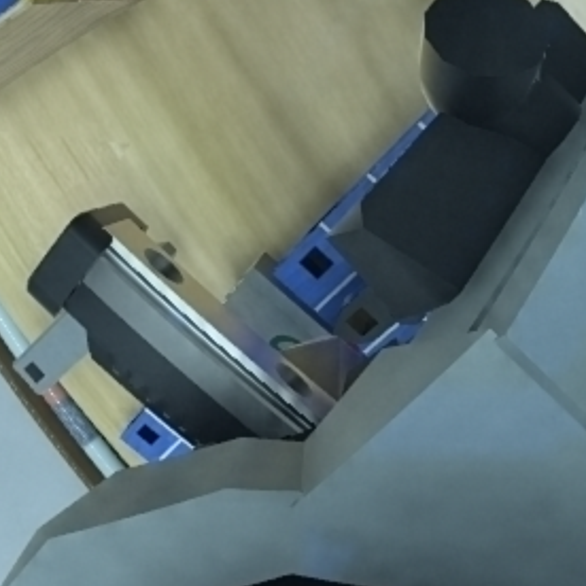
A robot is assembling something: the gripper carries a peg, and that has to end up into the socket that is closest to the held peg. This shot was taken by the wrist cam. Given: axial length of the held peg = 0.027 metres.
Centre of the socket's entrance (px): (361, 322)
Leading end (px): (351, 348)
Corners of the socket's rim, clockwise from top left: (344, 321), (361, 306), (379, 323), (362, 337)
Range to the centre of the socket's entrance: 19.6 cm
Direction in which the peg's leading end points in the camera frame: [0.08, -0.30, 0.95]
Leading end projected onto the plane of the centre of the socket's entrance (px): (361, 315)

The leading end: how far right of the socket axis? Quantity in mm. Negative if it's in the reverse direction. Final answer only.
-0.7

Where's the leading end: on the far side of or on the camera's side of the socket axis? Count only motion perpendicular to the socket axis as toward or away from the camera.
Camera's side

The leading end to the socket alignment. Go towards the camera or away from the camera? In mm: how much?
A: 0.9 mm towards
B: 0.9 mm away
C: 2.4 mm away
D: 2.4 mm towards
C

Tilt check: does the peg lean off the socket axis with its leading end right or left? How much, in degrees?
Unclear from this view: probably between 31.0 deg left and 18.0 deg right. A closer look or another angle would help.

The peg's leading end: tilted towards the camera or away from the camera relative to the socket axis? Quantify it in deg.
Hard to tell from this view: somewhere between 28.0 deg towards and 21.0 deg away. I'd look again from closer, or from another side.
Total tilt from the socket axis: 5.2 deg
